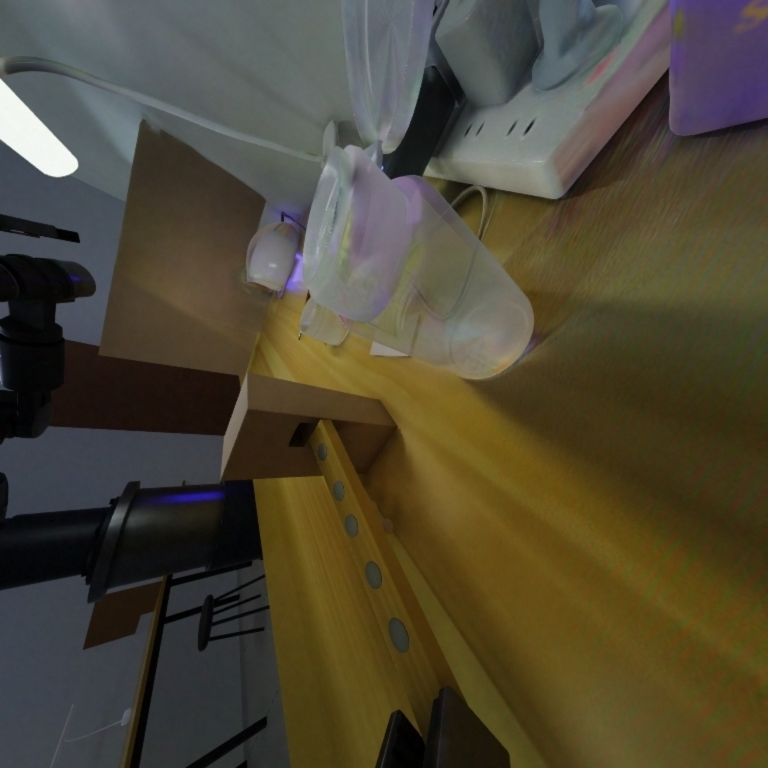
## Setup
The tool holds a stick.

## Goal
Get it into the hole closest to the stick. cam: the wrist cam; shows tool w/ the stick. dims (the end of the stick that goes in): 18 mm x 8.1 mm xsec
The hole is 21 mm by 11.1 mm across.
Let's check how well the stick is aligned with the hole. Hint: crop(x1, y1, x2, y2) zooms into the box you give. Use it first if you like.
crop(250, 380, 410, 540)
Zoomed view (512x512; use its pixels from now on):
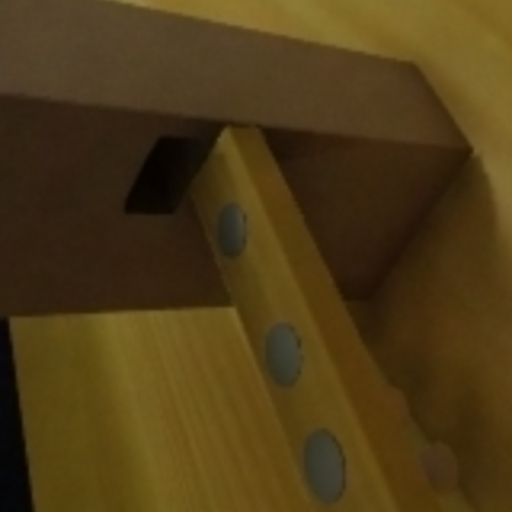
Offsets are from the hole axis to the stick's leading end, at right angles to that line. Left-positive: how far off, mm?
-11.4 mm
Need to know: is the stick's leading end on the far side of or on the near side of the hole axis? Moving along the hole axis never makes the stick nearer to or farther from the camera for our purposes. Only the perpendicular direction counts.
near side
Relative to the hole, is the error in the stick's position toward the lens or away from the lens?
Toward the lens
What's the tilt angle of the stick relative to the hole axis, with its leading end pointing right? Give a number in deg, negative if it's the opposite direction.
-4
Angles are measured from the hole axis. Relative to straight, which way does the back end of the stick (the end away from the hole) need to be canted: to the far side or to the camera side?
Camera side
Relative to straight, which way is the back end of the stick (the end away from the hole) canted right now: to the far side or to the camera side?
Far side
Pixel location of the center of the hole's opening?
[166, 176]
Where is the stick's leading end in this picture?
[223, 156]
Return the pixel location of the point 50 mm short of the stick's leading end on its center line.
[324, 393]
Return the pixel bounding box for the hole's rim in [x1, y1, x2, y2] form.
[119, 134, 212, 214]
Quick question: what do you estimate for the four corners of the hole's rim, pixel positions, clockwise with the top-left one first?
[158, 134], [212, 140], [173, 214], [119, 213]
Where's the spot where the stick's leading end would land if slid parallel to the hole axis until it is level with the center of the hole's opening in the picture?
[219, 146]
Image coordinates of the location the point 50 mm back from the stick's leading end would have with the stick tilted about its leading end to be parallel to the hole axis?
[298, 387]
